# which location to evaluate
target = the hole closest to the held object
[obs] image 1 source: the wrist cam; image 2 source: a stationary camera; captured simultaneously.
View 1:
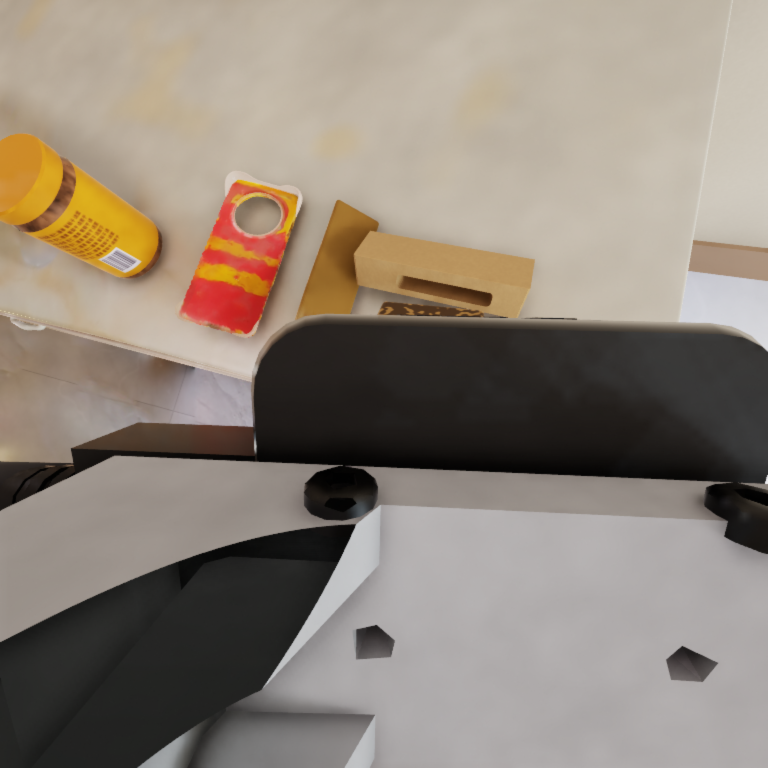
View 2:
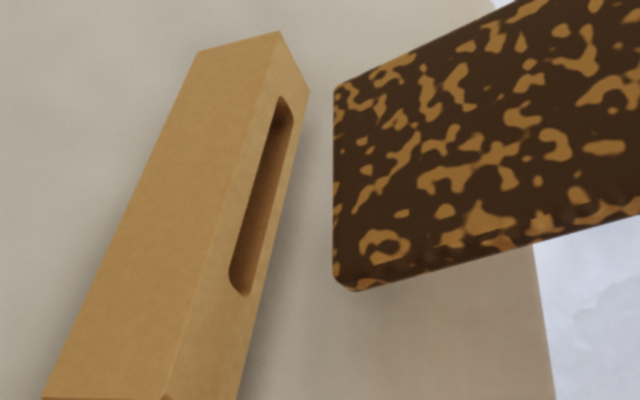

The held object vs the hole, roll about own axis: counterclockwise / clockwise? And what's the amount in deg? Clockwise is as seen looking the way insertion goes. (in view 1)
4° counterclockwise

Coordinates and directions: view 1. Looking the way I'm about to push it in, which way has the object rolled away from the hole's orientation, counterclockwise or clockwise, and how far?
Counterclockwise, 4°.

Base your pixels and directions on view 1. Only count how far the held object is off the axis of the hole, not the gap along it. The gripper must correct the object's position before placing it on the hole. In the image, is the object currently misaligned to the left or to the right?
To the left

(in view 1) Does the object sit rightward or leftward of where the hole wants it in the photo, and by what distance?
Leftward, 2 mm

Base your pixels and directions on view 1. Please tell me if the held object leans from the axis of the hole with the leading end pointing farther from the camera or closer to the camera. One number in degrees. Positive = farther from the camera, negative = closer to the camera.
12

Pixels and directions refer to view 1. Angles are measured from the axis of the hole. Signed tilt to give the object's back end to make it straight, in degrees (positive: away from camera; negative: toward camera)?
+12°

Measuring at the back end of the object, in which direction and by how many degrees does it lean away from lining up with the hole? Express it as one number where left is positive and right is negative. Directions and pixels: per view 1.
-4°
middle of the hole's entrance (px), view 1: [442, 290]
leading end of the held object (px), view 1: [431, 310]
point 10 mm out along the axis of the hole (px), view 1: [439, 298]
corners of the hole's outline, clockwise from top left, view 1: [396, 274], [493, 293], [489, 307], [396, 287]
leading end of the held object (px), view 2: [338, 179]
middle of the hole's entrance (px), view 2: [265, 186]
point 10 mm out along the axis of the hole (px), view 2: [292, 182]
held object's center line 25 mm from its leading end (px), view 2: [411, 150]
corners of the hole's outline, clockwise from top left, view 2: [280, 91], [295, 118], [248, 302], [225, 279]
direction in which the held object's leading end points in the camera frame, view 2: [-0.84, 0.31, 0.44]
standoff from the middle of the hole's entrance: 26 mm
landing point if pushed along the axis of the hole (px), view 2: [264, 189]
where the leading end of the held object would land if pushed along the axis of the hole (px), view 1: [440, 289]
